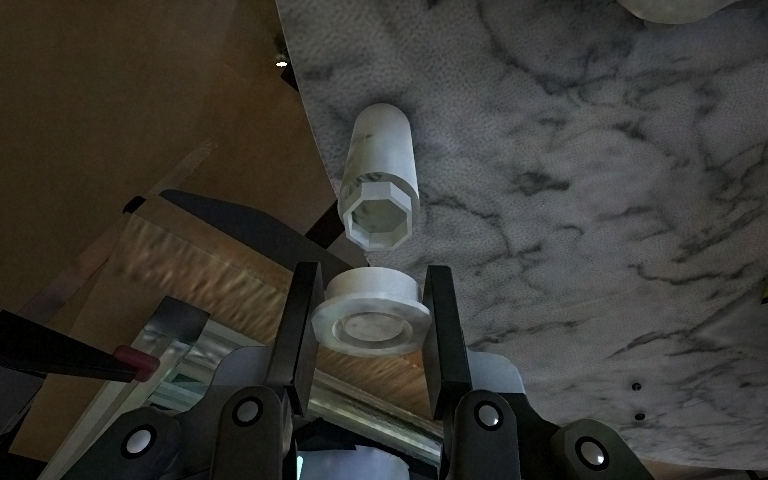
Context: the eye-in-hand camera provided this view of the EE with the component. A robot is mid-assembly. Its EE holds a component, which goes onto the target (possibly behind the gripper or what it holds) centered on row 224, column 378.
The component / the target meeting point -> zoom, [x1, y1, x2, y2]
[250, 170, 460, 380]
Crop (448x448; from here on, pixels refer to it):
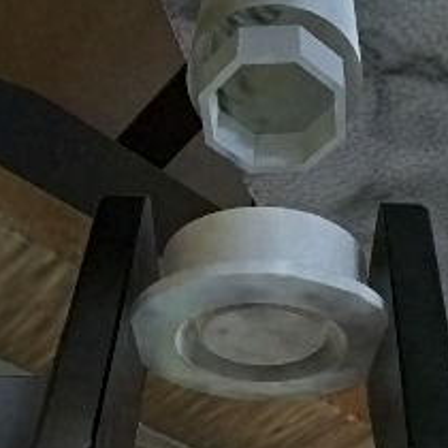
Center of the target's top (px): [273, 116]
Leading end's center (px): [264, 265]
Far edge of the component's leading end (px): [262, 315]
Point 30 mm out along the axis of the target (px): [267, 264]
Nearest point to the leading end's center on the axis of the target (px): [269, 200]
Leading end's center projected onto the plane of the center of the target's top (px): [268, 179]
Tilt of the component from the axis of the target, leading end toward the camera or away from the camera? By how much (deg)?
Toward, 11°
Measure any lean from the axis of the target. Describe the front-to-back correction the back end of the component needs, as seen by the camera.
Leaning toward the camera
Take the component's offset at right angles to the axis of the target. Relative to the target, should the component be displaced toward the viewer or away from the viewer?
Toward the viewer
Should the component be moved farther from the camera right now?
No
